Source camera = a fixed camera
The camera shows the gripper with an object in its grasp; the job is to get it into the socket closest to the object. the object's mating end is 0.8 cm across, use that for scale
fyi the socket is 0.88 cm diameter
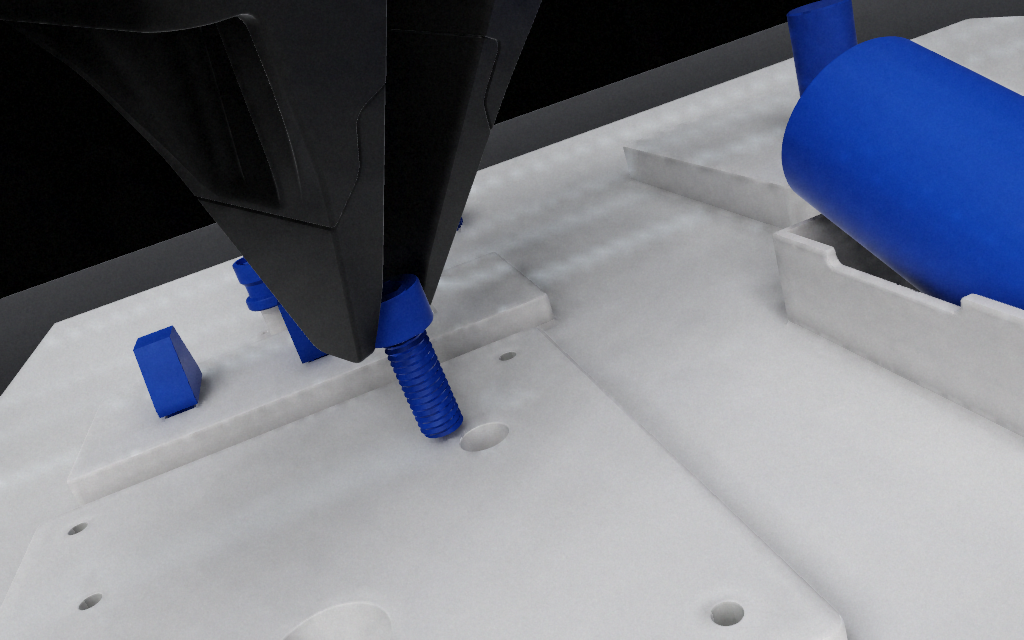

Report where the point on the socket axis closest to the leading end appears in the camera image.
(481, 428)
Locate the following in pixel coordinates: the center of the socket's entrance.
(484, 436)
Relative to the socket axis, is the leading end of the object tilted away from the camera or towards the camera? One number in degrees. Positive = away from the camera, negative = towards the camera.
1
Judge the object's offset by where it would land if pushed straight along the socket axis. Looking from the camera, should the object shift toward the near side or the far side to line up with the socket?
Near side
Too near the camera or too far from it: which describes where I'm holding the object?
Too far from it.
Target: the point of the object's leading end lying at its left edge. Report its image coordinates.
(422, 434)
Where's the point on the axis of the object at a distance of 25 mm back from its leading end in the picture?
(389, 306)
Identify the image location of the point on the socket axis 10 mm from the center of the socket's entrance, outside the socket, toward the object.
(466, 387)
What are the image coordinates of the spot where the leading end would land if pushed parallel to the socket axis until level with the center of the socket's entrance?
(445, 433)
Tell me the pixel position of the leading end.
(442, 425)
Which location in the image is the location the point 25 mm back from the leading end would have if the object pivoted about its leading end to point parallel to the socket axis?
(397, 302)
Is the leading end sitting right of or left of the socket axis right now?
Left
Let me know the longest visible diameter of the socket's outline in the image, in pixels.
50 px
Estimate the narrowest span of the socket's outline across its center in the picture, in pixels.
24 px
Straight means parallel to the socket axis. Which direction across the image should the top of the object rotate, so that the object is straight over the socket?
Right
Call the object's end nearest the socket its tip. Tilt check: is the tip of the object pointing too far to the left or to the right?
right
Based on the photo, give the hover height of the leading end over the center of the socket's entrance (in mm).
1.6 mm
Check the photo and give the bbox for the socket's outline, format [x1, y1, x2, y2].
[460, 422, 507, 450]
